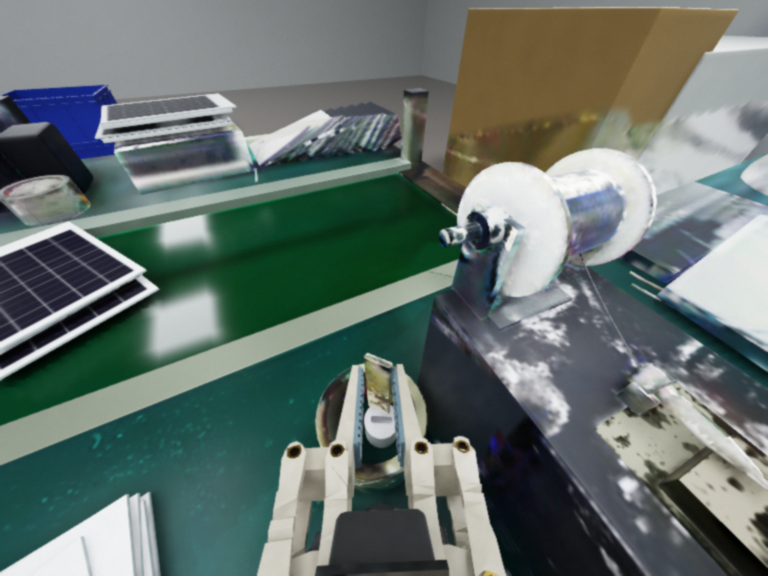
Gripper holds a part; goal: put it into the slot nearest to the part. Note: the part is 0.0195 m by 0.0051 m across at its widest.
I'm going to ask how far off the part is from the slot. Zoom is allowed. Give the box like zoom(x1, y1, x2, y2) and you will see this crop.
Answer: zoom(330, 350, 430, 450)
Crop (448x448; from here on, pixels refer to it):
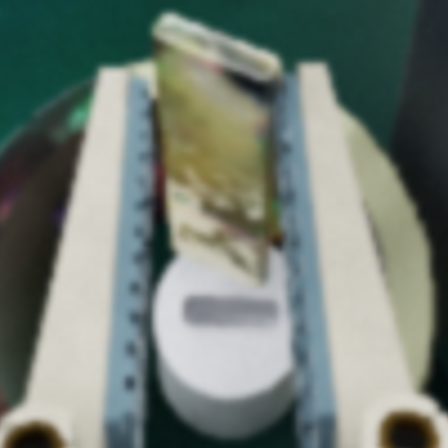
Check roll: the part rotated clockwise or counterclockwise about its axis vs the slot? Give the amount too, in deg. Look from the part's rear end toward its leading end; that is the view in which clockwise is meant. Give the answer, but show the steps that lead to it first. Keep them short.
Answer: Across its leading end, its midline runs from (175, 239) to (267, 281)
Matched to the slot, that would run from (170, 257) to (271, 262)
So it's rolled about 22° clockwise
Answer: 22° clockwise
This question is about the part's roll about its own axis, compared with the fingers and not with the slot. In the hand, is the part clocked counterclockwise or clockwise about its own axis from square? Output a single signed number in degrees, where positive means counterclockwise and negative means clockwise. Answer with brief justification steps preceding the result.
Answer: Across its leading end, its midline runs from (175, 239) to (267, 281)
Square in the fingers, that would run from (169, 261) to (271, 258)
So it's rolled about 26° clockwise
Answer: -26
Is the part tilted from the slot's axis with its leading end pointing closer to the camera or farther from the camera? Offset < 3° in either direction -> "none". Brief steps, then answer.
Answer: Leading end at (220, 260)
50 mm back along its center line: (217, 142)
If it were straight, that would be at (218, 139)
The difference has a component of 3.0 px closer to the camera
At about 5.91 px/mm, that's 3.0 / 5.91 = 0.5 mm
Its rear end leans asin(0.5 / 50) = 1° that way, so its leading end points farther from the camera
Answer: none
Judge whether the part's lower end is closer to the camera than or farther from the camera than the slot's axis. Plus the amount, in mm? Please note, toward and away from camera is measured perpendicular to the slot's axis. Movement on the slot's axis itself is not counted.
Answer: 0.5 mm closer
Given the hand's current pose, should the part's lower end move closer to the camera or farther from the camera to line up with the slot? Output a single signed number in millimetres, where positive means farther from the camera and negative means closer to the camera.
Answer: 0.5
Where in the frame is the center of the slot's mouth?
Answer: (231, 312)
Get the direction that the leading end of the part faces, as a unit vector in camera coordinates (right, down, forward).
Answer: [0.00, 0.70, 0.72]
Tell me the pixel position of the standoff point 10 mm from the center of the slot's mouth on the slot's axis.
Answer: (231, 294)
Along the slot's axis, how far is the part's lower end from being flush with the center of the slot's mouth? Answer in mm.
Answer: Unclear at this size: roughly 5 to 34 mm. A closer look would help.
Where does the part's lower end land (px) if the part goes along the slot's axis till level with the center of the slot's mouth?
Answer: (221, 314)
